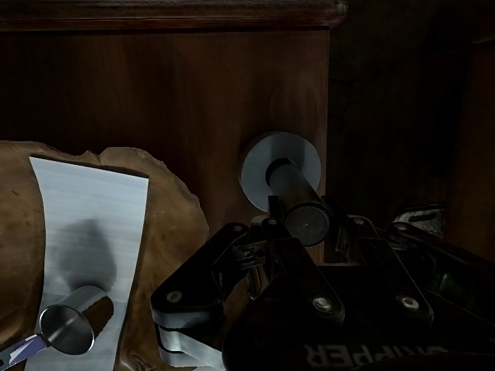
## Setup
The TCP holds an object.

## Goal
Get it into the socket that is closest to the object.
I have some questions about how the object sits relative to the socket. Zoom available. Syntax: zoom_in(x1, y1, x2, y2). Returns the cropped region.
zoom_in(240, 120, 370, 250)
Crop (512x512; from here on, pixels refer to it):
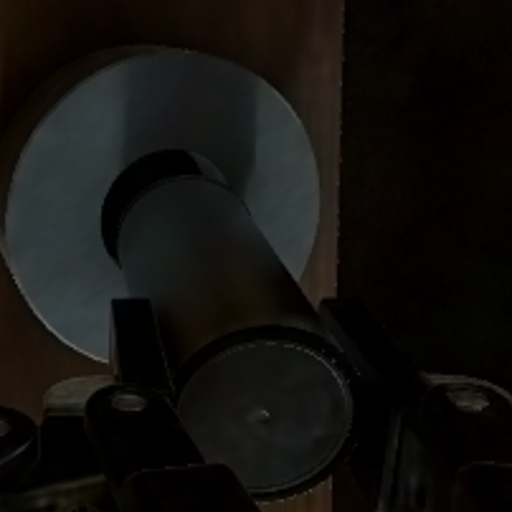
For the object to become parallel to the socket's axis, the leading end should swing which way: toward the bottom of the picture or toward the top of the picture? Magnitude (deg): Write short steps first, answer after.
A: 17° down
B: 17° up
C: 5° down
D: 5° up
Leading end at (184, 241)
50 mm back along its center line: (225, 334)
If it were straight, that would be at (273, 309)
The difference has a component of 24.0 px toward the bottom of the picture
At about 5.07 px/mm, that's 24.0 / 5.07 = 4.7 mm
Its back end leans asin(4.7 / 50) = 5° that way, so its leading end points toward the top of the picture
Answer: C
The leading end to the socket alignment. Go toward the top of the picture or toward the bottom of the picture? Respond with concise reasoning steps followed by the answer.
Leading end at (184, 241), socket at (168, 218)
Gap along the axis ≈ 5.8 mm
Pushed straight in, it lands at (176, 234)
Its miss has a component of 17.0 px toward the bottom of the picture
Scale that way ≈ 4.01 px/mm
Offset = 17.0 / 4.01 = 4.2 mm
Answer: up
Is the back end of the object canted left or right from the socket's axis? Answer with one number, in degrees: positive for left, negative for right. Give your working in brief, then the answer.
Leading end at (184, 241)
50 mm back along its center line: (225, 334)
If it were straight, that would be at (273, 309)
The difference has a component of 44.3 px left
At about 5.09 px/mm, that's 44.3 / 5.09 = 8.7 mm
Its back end leans asin(8.7 / 50) = 10° that way, so its leading end points right
Answer: 10
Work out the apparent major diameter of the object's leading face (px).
140
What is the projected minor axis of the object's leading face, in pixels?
128
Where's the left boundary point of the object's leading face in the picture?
(115, 239)
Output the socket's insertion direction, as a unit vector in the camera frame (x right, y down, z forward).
[-0.17, -0.27, 0.95]
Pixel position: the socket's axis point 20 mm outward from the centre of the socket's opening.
(196, 239)
